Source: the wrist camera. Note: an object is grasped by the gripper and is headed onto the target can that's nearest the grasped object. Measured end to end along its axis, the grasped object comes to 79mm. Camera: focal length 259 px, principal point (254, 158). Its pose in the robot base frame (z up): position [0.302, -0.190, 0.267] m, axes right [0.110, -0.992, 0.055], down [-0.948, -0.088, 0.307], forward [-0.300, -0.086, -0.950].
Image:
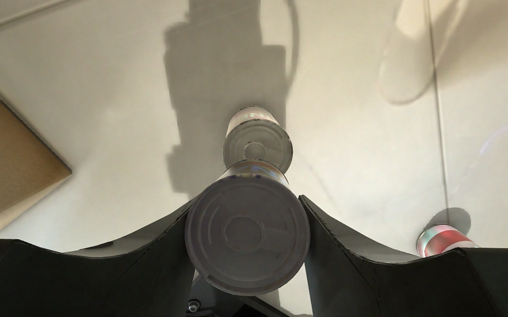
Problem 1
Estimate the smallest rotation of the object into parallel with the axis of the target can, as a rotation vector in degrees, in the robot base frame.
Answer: [6, -13, 0]
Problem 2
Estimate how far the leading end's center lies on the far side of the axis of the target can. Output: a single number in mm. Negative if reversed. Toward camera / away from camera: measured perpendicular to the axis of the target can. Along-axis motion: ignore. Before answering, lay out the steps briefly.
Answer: Leading end at (253, 195), target can at (257, 154)
Gap along the axis ≈ 16.0 mm
Pushed straight on, it lands at (252, 186)
Its miss has a component of 30.7 px to the far side
Scale that way ≈ 1.22 px/mm
Offset = 30.7 / 1.22 = 25.2 mm
Answer: 25.2
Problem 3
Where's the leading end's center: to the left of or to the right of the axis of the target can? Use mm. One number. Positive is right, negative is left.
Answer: -8.3
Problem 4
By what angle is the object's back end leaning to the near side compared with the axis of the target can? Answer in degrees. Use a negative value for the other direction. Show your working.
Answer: If it were straight, the object would be seen about 26° from end-on
It's seen about 13° from end-on
Its back end leans 26 - 13 = 13° to the near side, so its leading end points to the far side
Answer: 13
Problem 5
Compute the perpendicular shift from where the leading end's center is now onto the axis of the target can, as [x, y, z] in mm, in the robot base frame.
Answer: [26.5, -1.3, 0.0]
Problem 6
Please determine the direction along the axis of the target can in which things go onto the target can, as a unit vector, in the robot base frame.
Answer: [0.00, 0.00, -1.00]
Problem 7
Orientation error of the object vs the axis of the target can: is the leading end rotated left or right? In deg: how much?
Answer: 3° right
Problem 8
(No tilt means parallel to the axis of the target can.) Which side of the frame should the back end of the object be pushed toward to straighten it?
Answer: Right
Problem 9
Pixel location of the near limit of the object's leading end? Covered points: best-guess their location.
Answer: (247, 158)
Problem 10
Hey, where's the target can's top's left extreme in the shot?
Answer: (222, 160)
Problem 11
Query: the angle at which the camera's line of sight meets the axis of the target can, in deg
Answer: 17
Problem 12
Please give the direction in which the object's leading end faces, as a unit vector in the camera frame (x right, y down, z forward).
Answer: [0.03, -0.08, 1.00]
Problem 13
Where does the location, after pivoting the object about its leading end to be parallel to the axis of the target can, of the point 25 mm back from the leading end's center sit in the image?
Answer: (255, 212)
